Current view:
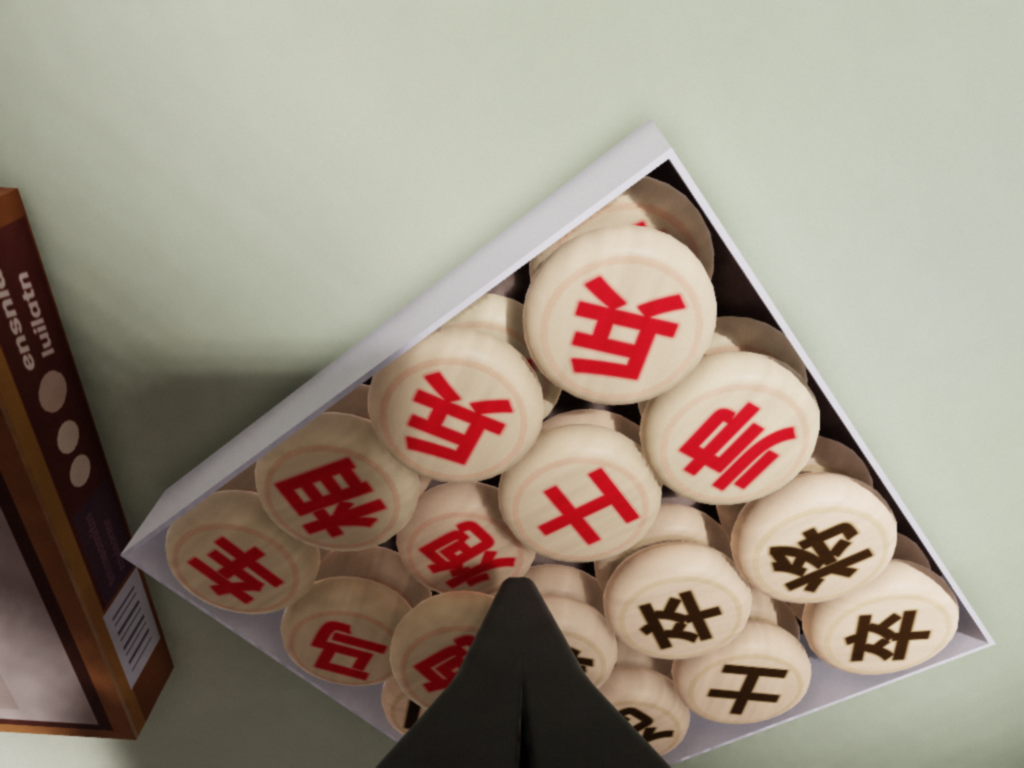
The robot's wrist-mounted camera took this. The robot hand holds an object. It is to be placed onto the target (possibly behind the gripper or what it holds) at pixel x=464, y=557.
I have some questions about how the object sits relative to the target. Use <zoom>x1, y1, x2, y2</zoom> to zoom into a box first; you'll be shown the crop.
<zoom>370, 490, 630, 750</zoom>
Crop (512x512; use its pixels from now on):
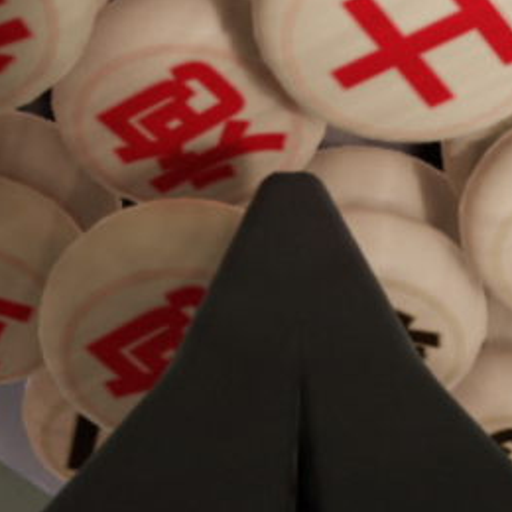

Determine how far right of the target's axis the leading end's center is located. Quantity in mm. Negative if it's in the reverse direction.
2

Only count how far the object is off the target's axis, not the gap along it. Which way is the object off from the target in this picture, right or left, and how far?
Right, 2 mm

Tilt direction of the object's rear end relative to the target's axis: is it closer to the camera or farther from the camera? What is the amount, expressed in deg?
6.9° closer

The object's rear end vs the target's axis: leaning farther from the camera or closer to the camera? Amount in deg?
6.9° closer

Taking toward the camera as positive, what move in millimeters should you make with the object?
12 mm

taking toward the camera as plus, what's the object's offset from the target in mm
-12 mm
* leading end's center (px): (190, 292)
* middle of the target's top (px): (186, 131)
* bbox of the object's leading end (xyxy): [56, 189, 323, 388]
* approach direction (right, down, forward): [0.03, -0.53, 0.85]
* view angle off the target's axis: 46.4°
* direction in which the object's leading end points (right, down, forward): [0.02, -0.42, 0.91]
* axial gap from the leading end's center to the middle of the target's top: 9 mm
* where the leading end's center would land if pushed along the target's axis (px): (197, 219)
